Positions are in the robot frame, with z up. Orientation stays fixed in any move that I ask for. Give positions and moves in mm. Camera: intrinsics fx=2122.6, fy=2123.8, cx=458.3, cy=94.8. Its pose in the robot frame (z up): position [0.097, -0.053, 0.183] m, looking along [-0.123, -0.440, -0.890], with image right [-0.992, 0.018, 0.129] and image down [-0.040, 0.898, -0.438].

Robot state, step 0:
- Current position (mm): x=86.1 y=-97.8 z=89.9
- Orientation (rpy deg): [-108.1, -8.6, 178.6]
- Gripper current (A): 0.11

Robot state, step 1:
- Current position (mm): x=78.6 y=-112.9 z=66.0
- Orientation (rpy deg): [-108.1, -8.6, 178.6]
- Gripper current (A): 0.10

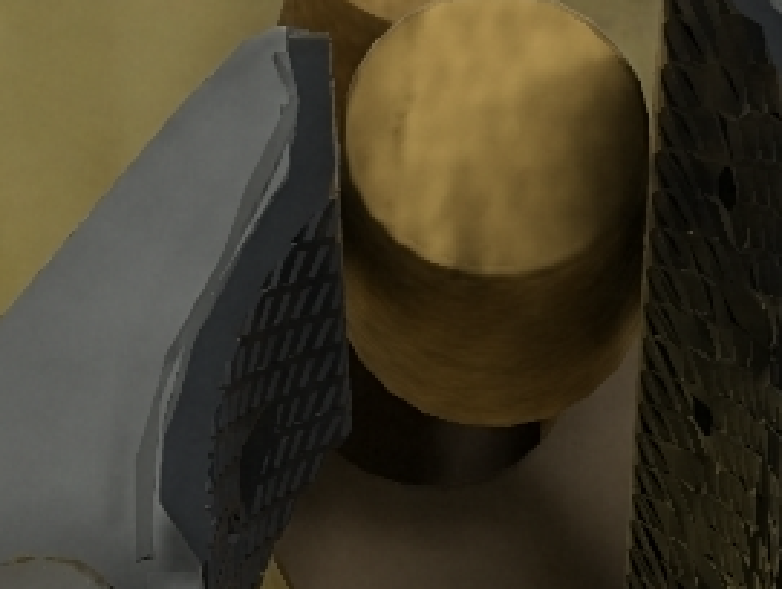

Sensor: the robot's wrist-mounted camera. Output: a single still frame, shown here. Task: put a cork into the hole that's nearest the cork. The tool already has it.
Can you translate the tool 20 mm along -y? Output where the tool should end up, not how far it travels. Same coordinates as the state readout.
x=78.6 y=-132.9 z=66.0

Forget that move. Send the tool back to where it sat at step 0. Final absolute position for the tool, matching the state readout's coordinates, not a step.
x=86.1 y=-97.8 z=89.9
